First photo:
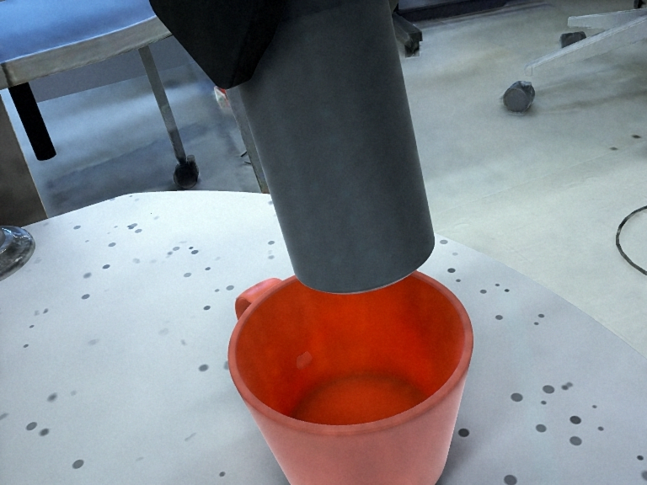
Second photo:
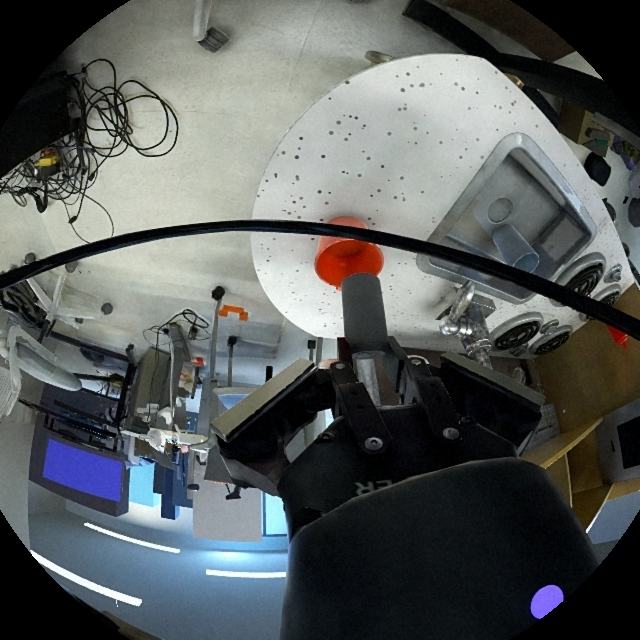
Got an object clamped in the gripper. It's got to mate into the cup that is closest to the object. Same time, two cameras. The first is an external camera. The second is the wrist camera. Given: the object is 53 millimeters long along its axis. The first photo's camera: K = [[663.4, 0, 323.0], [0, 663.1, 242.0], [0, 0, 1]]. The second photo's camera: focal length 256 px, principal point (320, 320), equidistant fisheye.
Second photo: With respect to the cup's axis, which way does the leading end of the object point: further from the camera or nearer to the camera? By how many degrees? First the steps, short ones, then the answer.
Leading end at (360, 281)
50 mm back along its center line: (367, 350)
If it were straight, that would be at (370, 344)
The difference has a component of 6.4 px further from the camera
At about 0.72 px/mm, that's 6.4 / 0.72 = 8.9 mm
Its rear end leans asin(8.9 / 50) = 10° that way, so its leading end points nearer to the camera
Answer: nearer, 10°

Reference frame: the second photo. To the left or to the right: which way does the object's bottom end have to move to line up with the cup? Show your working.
Leading end at (360, 281), cup at (349, 265)
Gap along the axis ≈ 28.9 mm
Pushed straight in, it lands at (355, 254)
Its miss has a component of 7.5 px to the right
Scale that way ≈ 1.25 px/mm
Offset = 7.5 / 1.25 = 6.0 mm
Answer: left

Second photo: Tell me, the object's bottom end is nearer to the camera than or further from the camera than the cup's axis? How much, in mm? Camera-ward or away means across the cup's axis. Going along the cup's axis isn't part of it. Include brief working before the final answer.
The second photo: leading end at (360, 281), cup at (349, 265)
The first photo: leading end at (365, 261), cup at (348, 333)
Let g be the gap along the axis, d the offset away from the second photo's camera, and s the offset to the right in the second photo
s ≈ 6.0 mm
In the second photo it looks 12.3 mm out along the axis: 0.71 g + 0.7 d - 0.01 s = 12.3
In the first photo it looks 5.3 mm across the axis (right is positive): -0.78 d - 0.62 s = 5.3
Solving: g = 28.8 mm, d = -11.6 mm
Answer: nearer, 11.6 mm

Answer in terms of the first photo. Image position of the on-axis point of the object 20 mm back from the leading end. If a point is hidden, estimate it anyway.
(341, 166)

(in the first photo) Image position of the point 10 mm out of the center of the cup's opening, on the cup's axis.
(343, 300)

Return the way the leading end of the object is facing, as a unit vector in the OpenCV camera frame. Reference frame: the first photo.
[0.24, 0.87, 0.43]

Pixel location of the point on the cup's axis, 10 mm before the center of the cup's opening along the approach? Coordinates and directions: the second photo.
(351, 274)

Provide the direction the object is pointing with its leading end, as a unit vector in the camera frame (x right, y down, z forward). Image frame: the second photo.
[-0.03, -0.92, 0.38]

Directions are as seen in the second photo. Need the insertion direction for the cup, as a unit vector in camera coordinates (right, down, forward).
[-0.03, -0.84, 0.55]

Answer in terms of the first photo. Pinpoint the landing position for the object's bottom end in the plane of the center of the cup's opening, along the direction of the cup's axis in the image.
(377, 366)

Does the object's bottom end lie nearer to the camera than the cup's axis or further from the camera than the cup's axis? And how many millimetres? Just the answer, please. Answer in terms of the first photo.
nearer, 11.7 mm

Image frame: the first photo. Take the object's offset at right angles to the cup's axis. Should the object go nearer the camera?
No
